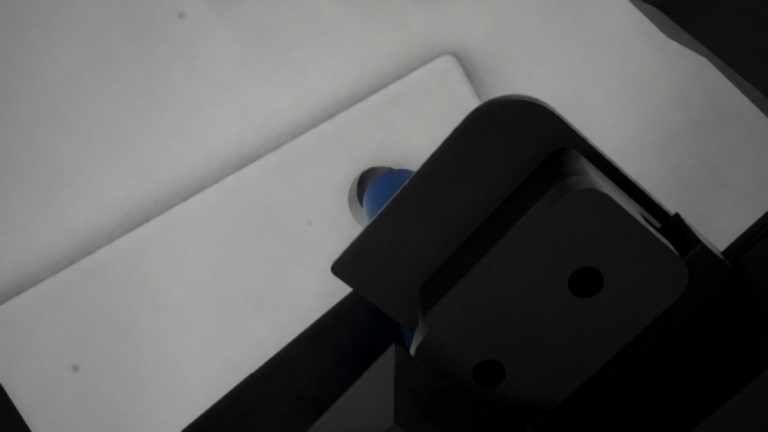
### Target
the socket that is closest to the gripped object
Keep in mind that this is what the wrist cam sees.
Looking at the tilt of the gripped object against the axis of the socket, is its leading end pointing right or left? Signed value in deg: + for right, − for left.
-17

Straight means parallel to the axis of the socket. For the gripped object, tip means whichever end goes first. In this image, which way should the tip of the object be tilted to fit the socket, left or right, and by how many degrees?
Right, 17 degrees

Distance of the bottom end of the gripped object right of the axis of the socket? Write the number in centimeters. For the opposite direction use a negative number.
0.5

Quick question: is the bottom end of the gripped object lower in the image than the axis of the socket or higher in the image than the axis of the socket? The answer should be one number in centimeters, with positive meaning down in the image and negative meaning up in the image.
-0.3

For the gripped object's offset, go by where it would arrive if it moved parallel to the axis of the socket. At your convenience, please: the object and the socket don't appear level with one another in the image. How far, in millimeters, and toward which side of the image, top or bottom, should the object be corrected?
Toward the bottom, 3 mm

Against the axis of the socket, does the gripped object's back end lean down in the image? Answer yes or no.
Yes

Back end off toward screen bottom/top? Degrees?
Toward screen bottom, 20°

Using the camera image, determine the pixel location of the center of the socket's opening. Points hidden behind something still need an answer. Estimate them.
(382,200)

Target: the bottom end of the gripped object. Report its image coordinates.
(396,198)

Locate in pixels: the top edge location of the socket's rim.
(382,166)

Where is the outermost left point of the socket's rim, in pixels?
(348,199)

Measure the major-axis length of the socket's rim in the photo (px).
68

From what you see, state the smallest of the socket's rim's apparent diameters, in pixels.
66

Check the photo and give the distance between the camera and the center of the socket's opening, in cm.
19.5 cm

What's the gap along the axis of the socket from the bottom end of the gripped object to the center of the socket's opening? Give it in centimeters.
Unclear when looking along the axis: about 0 to 2 cm. A look from the side would settle it.

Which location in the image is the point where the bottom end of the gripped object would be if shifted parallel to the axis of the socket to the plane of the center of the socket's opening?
(401,189)
